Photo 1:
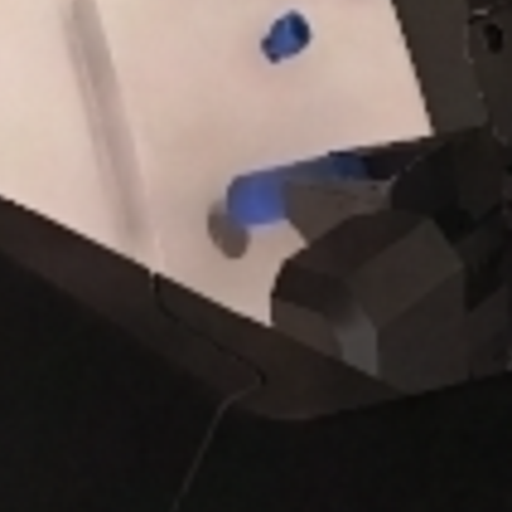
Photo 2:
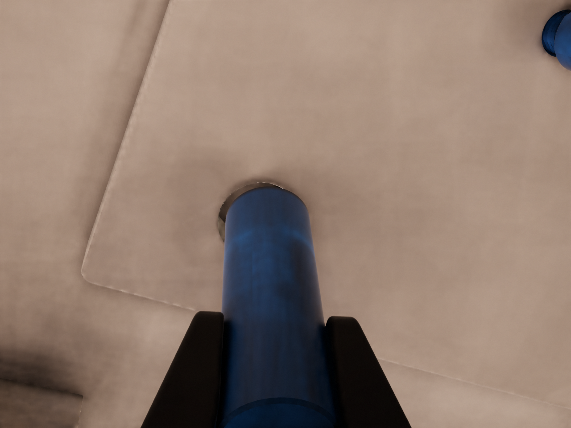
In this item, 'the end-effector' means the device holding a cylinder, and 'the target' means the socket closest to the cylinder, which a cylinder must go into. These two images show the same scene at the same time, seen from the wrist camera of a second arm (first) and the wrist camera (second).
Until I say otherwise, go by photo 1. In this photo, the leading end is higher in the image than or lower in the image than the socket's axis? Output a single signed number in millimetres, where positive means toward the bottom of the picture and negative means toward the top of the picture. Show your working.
Leading end at [243, 201], socket at [229, 230]
Gap along the axis ≈ 11.6 mm
Pushed straight in, it lands at [221, 214]
Its miss has a component of 17.7 px toward the top of the picture
Scale that way ≈ 3.31 px/mm
Offset = 17.7 / 3.31 = 5.3 mm
So: -5.3

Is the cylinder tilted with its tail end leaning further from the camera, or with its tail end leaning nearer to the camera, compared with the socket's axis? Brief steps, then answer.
Leading end at [243, 201]
10 mm back along its center line: [264, 197]
If it were straight, that would be at [263, 189]
The difference has a component of 2.1 px nearer to the camera
At about 2.19 px/mm, that's 2.1 / 2.19 = 1.0 mm
Its tail end leans asin(1.0 / 10) = 6° that way, so its leading end points further from the camera
So: Nearer

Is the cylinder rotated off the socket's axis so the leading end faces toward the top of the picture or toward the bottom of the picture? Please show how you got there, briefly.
Leading end at [243, 201]
10 mm back along its center line: [264, 197]
If it were straight, that would be at [263, 189]
The difference has a component of 7.1 px toward the bottom of the picture
At about 3.44 px/mm, that's 7.1 / 3.44 = 2.1 mm
Its tail end leans asin(2.1 / 10) = 12° that way, so its leading end points toward the top of the picture
So: Up

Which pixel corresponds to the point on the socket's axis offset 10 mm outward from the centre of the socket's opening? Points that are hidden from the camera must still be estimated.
[248, 219]

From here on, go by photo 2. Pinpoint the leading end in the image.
[267, 220]

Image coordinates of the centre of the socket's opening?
[259, 221]

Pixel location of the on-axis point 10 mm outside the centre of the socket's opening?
[266, 242]

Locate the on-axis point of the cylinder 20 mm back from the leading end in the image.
[271, 290]

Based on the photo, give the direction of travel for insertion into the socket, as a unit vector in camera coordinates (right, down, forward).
[-0.17, -0.39, 0.90]

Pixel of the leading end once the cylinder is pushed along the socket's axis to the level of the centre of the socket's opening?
[259, 198]

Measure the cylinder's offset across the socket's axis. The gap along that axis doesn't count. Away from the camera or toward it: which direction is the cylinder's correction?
Away from the camera.

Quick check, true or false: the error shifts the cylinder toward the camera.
True
